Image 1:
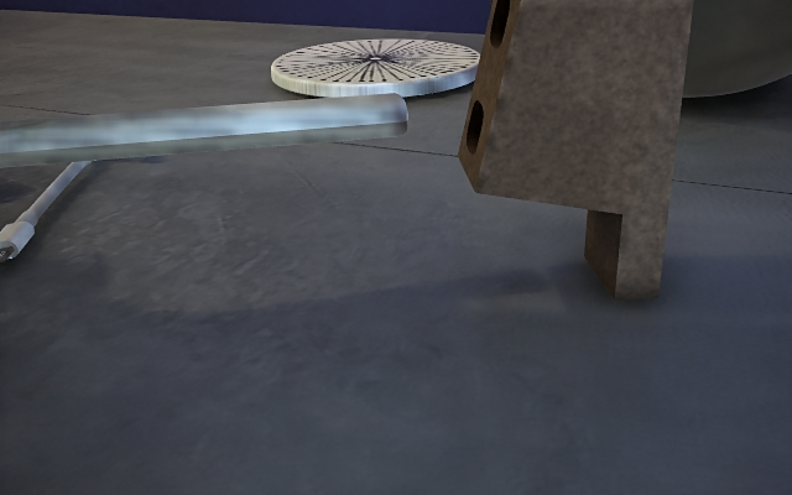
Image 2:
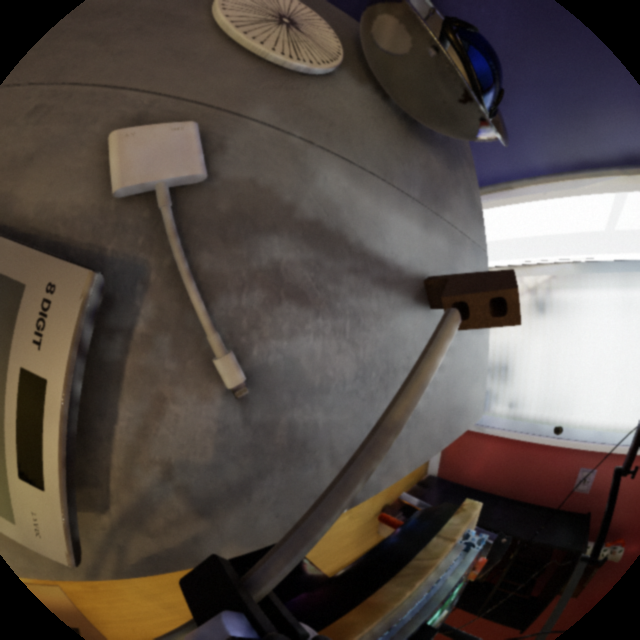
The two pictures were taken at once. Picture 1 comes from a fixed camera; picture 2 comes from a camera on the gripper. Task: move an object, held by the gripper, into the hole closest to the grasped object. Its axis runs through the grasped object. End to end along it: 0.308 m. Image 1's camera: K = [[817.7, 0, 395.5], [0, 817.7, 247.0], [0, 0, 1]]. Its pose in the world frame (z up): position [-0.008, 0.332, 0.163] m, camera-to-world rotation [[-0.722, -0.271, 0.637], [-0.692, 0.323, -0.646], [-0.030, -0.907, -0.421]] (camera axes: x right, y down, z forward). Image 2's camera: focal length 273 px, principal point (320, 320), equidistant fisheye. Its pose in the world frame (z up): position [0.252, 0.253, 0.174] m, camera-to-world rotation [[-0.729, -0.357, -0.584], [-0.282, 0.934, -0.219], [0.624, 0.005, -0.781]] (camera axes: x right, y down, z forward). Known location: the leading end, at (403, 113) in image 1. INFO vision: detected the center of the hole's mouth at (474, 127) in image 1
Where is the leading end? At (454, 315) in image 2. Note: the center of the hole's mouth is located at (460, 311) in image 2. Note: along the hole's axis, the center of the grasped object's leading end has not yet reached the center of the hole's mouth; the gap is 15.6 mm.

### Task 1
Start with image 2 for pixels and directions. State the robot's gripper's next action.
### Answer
Tilt the object's rear end 7.7 deg right and 13.3 deg closer to the camera, pivoting on its leading end. Shift the object 3.0 mm right and 4.4 mm farther from the camera. Then slide it straight in.
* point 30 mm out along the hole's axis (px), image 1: (342, 106)
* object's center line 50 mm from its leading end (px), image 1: (179, 137)
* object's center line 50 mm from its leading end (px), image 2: (415, 381)
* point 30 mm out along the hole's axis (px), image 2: (453, 336)
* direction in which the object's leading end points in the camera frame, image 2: [0.64, -0.60, 0.49]
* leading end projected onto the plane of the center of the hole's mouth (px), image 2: (457, 303)
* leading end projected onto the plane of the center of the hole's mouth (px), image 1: (469, 124)
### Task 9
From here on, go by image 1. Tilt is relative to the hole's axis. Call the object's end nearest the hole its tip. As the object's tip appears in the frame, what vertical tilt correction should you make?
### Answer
Tip tilted down
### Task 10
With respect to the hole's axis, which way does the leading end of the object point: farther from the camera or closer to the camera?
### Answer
farther
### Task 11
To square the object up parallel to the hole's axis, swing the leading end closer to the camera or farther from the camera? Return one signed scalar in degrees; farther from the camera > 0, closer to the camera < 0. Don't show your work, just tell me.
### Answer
-5.2
